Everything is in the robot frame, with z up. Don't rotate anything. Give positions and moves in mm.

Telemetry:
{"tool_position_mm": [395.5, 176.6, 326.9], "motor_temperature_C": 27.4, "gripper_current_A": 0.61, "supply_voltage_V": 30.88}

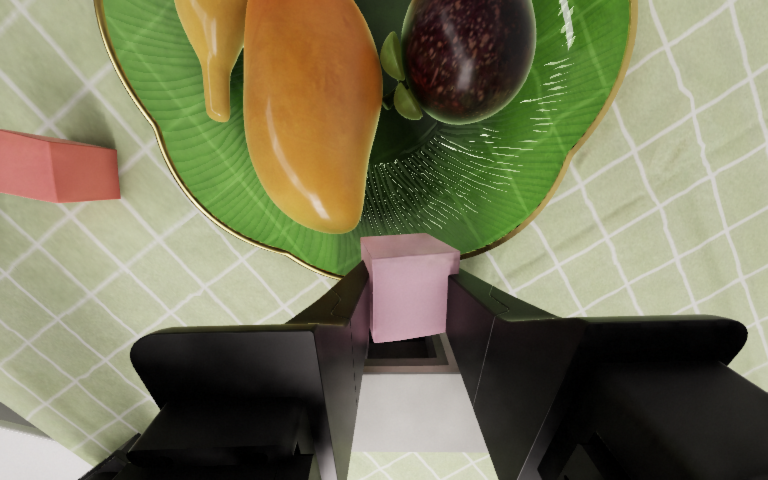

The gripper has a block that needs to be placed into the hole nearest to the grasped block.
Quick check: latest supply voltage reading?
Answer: 30.88 V

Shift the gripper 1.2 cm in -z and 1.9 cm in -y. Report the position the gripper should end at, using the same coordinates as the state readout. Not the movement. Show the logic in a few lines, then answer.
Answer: Now at [395.5, 176.6, 326.9]
Move by [0.0, -19.0, -12.0]
x: 395.5 + 0.0 = 395.5
y: 176.6 - 19.0 = 157.6
z: 326.9 - 12.0 = 314.9
So: [395.5, 157.6, 314.9]
